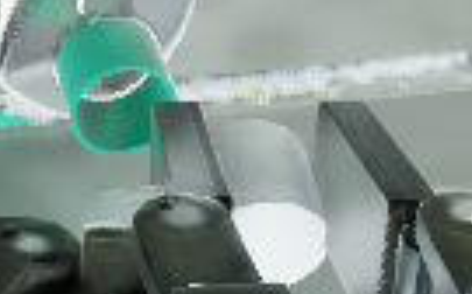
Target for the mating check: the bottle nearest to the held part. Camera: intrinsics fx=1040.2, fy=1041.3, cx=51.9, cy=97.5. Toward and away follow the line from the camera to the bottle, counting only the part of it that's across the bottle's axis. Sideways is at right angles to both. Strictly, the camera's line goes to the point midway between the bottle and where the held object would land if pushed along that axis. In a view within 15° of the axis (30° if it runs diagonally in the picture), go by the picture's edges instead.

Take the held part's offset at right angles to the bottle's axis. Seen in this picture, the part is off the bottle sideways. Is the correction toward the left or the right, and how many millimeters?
Toward the left, 15 mm
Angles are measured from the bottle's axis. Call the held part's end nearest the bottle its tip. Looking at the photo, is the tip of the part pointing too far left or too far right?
It's pointing too far right.
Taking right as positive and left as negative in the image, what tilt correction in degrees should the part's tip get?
-7°
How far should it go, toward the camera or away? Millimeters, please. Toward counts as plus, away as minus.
+6 mm
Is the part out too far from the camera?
Yes
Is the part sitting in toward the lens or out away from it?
out
